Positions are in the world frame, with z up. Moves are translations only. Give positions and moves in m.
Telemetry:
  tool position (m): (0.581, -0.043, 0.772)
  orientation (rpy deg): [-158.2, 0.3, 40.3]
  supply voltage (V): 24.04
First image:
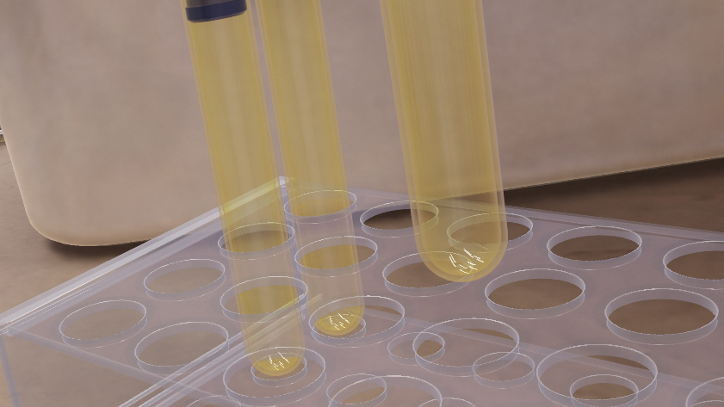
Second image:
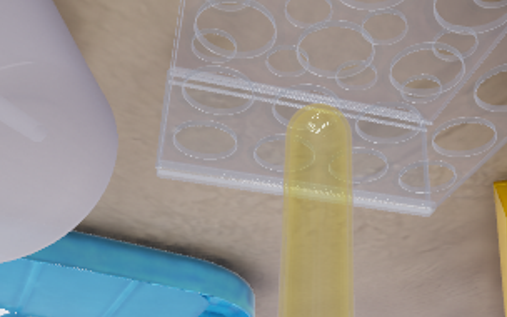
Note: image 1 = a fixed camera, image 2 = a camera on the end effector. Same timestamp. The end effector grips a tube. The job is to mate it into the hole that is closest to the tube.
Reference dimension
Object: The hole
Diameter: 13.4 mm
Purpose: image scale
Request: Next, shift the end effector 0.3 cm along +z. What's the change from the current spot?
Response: (0.000, 0.000, 0.003)

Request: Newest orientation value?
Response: [-158.2, 0.3, 40.3]

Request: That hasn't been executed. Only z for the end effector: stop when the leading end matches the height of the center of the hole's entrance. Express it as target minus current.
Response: (0.000, 0.000, -0.011)
